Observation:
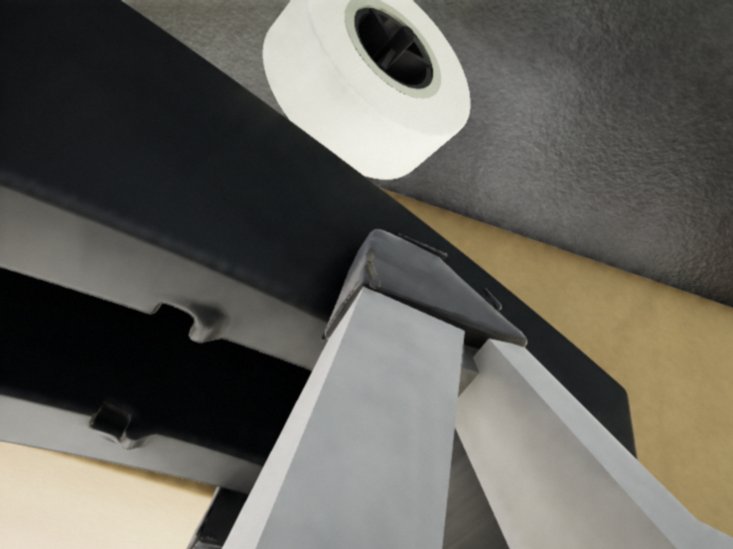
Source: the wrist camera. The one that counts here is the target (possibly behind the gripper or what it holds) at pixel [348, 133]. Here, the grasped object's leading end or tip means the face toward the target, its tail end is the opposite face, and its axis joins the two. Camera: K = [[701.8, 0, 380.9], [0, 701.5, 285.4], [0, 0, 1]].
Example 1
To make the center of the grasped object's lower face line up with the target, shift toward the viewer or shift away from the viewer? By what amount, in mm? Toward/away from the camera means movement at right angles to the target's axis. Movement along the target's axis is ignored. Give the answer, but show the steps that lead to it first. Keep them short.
Leading end at (294, 257), target at (348, 133)
Gap along the axis ≈ 32.4 mm
Pushed straight on, it lands at (329, 156)
Its miss has a component of 28.6 px away from the viewer
Scale that way ≈ 3.42 px/mm
Offset = 28.6 / 3.42 = 8.4 mm
Final answer: 8.4 mm toward
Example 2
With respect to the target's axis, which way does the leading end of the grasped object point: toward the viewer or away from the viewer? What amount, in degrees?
13 degrees away
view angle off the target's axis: 39 degrees
